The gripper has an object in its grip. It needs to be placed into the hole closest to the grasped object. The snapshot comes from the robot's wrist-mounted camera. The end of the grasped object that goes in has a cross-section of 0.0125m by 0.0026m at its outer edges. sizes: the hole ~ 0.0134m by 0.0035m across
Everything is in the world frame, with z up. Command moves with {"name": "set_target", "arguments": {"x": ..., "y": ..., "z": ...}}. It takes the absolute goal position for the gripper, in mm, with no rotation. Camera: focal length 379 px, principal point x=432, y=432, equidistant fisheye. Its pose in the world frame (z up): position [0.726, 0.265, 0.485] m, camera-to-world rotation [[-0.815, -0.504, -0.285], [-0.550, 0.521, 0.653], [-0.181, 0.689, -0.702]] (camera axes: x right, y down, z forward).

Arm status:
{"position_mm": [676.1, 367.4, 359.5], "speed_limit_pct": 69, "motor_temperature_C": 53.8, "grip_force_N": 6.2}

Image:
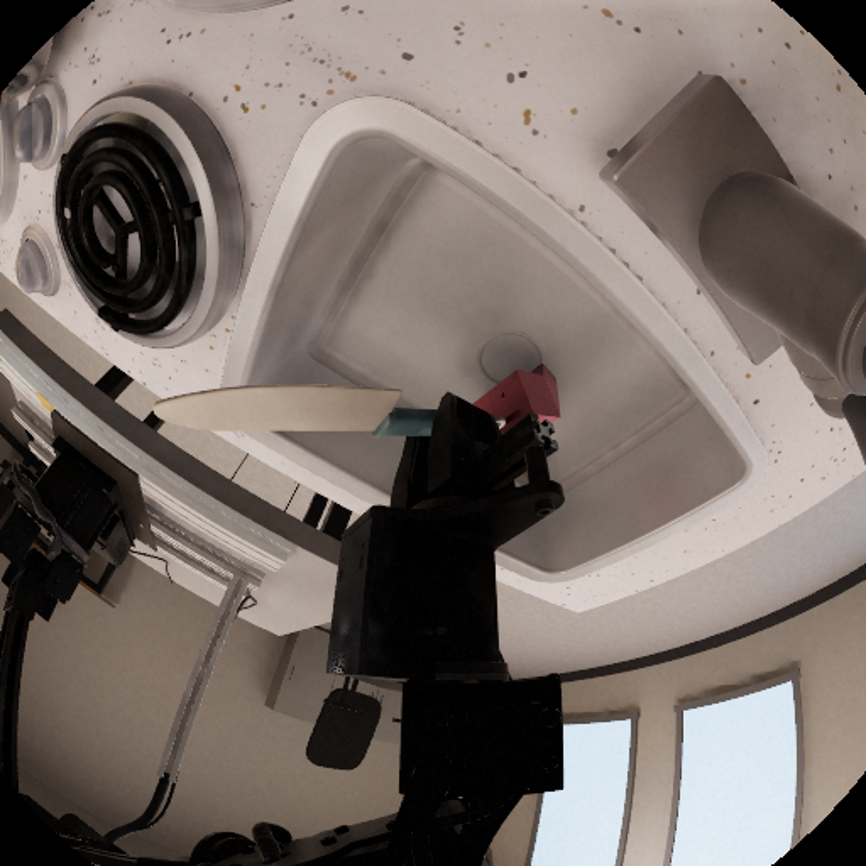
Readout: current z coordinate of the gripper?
359.5 mm
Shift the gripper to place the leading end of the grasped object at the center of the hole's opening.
{"name": "set_target", "arguments": {"x": 672.6, "y": 364.7, "z": 353.1}}
